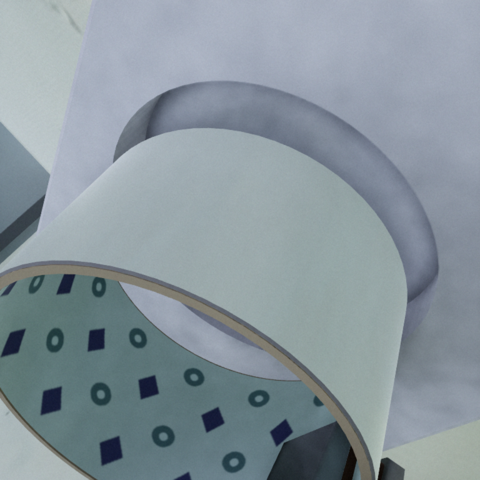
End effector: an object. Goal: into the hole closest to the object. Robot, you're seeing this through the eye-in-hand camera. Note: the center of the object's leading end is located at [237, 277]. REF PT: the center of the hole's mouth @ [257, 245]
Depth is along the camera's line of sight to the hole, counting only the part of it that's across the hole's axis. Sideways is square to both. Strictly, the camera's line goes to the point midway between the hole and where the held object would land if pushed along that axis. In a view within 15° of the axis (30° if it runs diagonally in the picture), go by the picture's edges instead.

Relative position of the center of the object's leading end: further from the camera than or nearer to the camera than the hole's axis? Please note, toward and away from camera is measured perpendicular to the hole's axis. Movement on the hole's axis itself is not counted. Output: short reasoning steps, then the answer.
Leading end at [237, 277], hole at [257, 245]
Gap along the axis ≈ 7.9 mm
Pushed straight in, it lands at [251, 256]
Its miss has a component of 12.9 px further from the camera
Scale that way ≈ 2.57 px/mm
Offset = 12.9 / 2.57 = 5.0 mm
Answer: further

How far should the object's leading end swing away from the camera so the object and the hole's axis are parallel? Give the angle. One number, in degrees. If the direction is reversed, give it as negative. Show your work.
If it were straight, the object would be seen about 53° from end-on
It's seen about 47° from end-on
Its rear end leans 53 - 47 = 6° nearer to the camera, so its leading end points further from the camera
Answer: -6

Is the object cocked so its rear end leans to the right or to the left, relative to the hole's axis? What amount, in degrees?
4° right
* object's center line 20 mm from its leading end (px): [206, 336]
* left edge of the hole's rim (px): [113, 151]
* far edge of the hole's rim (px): [206, 322]
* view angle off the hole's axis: 49°
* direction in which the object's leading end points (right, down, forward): [0.34, -0.60, 0.73]
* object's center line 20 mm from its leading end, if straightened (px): [198, 337]
